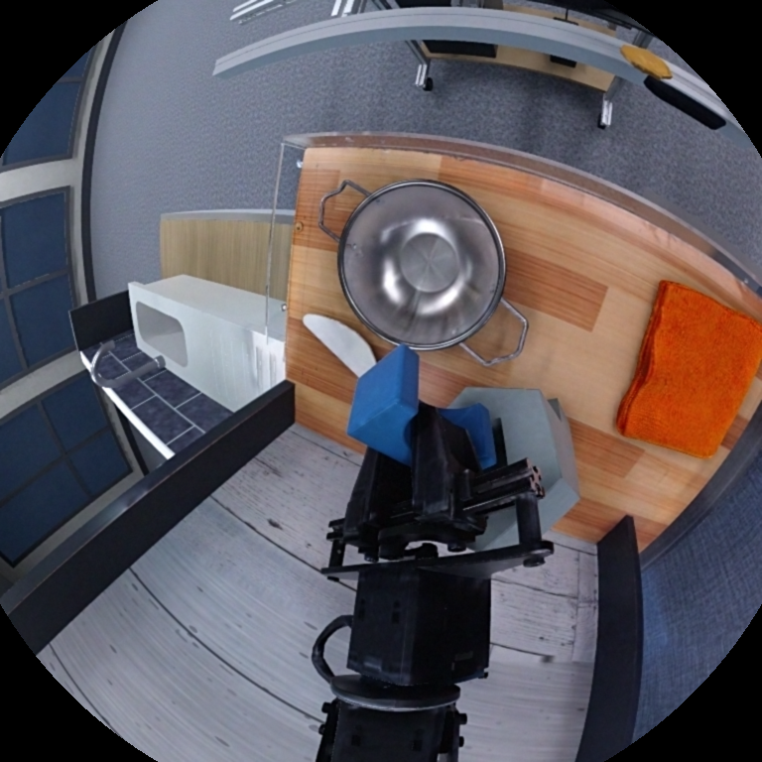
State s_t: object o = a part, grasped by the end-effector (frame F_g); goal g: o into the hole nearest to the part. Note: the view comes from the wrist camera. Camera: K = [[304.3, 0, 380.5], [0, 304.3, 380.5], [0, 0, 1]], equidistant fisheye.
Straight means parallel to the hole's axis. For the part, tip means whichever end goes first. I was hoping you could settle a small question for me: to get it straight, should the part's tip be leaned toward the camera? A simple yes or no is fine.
No
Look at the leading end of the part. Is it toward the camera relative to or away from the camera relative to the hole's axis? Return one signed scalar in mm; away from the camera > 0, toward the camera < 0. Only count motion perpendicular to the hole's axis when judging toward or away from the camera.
3
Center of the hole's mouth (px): x=473, y=458
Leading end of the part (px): x=468, y=447
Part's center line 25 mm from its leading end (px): x=434, y=426
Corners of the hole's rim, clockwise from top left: x=443, y=439, x=500, y=416, x=510, y=481, x=445, y=500
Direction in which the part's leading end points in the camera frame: [0.75, 0.51, 0.43]
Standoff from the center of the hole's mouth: 5 mm
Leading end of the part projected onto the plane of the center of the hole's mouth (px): x=473, y=451
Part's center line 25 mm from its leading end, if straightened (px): x=438, y=426
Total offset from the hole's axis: 4 mm
